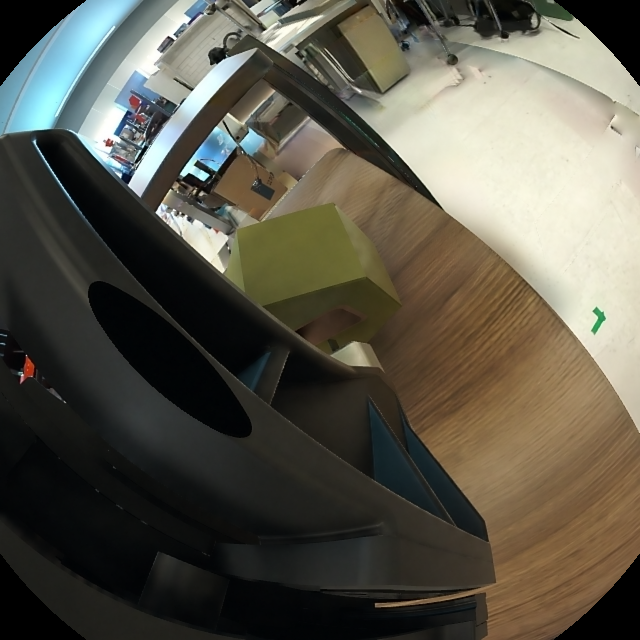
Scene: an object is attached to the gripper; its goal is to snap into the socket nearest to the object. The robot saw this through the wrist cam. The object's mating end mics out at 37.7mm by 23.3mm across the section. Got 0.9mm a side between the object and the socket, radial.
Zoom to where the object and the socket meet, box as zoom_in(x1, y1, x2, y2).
zoom_in(230, 240, 410, 420)
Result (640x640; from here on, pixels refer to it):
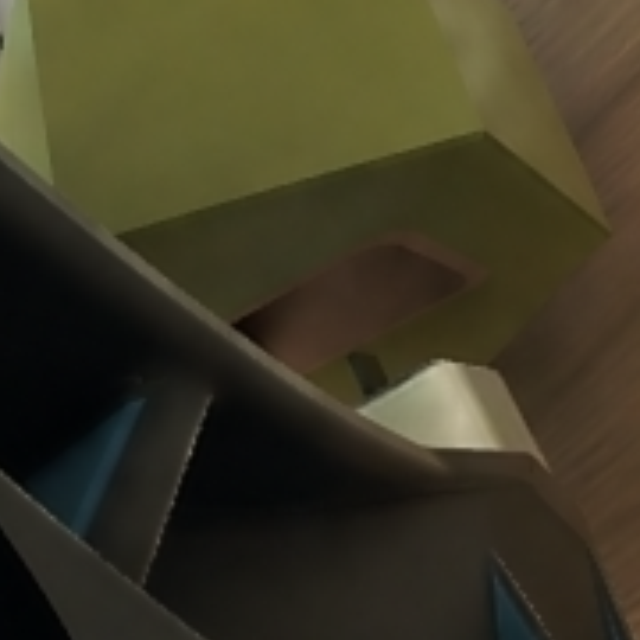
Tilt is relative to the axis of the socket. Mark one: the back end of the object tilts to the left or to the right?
right
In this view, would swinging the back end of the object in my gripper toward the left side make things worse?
No
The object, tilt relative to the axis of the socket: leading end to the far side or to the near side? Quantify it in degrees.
far side, 1.3 degrees
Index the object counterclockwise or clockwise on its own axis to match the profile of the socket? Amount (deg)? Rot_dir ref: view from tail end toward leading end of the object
clockwise, 0.7 degrees
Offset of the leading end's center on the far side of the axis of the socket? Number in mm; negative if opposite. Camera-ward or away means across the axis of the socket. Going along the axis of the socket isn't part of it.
0
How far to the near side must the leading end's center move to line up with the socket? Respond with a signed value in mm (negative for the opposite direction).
0
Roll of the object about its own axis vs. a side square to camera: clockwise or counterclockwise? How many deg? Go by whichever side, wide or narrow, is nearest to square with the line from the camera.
counterclockwise, 27.8 degrees
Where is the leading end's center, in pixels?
[324, 380]
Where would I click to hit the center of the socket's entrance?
[312, 326]
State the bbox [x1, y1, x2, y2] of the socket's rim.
[143, 237, 478, 393]
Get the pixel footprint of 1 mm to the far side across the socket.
2.7
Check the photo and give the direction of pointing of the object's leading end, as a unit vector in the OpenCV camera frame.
[-0.40, -0.82, 0.41]
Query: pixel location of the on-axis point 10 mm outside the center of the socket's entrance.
[332, 395]
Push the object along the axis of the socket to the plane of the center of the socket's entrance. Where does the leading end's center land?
[309, 327]
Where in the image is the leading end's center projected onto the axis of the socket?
[327, 379]
